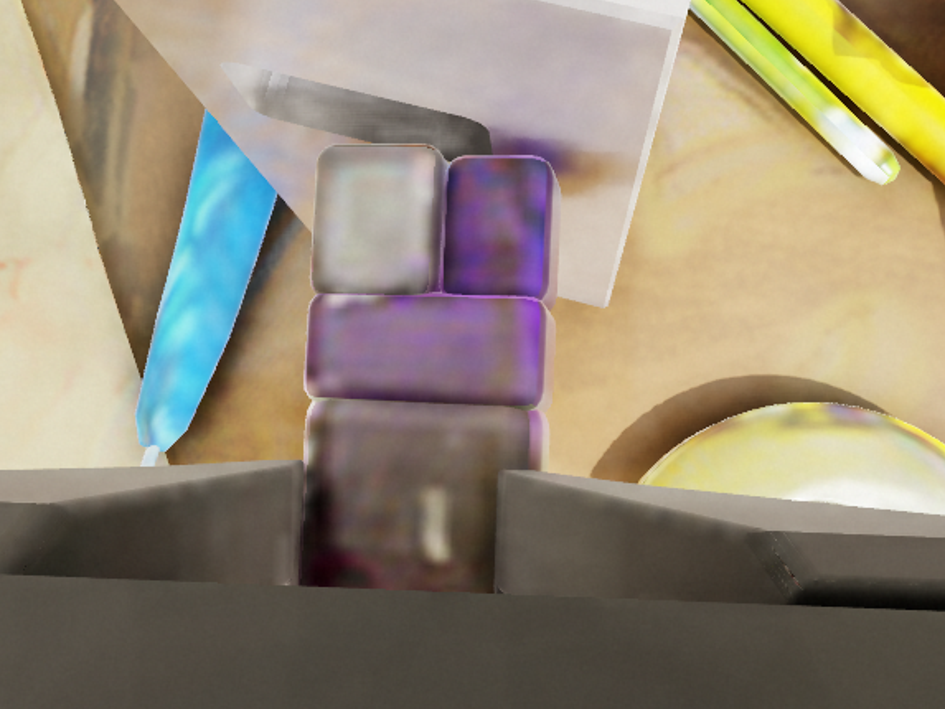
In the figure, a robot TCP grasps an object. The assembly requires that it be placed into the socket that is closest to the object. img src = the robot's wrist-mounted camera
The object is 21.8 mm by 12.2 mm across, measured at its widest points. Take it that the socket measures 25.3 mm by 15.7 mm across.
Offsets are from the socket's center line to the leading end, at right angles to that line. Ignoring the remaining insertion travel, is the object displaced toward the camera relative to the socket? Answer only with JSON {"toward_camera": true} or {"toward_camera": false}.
{"toward_camera": true}

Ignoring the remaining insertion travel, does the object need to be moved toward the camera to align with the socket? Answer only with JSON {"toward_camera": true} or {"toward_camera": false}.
{"toward_camera": false}

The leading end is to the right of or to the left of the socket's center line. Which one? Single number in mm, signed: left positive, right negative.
-7.9

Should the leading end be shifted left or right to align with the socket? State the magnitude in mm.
7.9 mm left

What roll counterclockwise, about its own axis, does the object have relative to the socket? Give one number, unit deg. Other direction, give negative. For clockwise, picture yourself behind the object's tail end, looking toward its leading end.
+5

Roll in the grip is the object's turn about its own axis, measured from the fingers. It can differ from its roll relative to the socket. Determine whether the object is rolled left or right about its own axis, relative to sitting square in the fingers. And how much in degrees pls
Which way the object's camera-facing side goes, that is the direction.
13° left

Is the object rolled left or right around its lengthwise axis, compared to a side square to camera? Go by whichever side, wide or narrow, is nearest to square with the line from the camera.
Left

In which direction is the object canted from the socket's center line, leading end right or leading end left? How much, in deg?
13° left

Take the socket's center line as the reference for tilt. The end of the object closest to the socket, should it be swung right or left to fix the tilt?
It should be swung right.

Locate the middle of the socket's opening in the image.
(361, 118)

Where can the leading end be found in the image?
(439, 155)

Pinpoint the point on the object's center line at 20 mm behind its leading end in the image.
(428, 368)

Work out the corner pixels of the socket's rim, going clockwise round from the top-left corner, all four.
(213, 57), (487, 122), (495, 172), (255, 114)

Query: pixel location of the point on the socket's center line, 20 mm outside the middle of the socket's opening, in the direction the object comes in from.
(302, 321)

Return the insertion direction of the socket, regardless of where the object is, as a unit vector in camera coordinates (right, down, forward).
[0.27, -0.96, 0.07]

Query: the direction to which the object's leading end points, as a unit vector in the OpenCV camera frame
[0.05, -1.00, 0.06]

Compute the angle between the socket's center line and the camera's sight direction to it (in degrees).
75

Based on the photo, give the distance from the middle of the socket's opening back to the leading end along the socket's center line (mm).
1.5

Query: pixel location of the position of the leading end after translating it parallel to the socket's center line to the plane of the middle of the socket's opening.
(443, 139)

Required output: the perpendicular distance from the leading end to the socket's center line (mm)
8.0
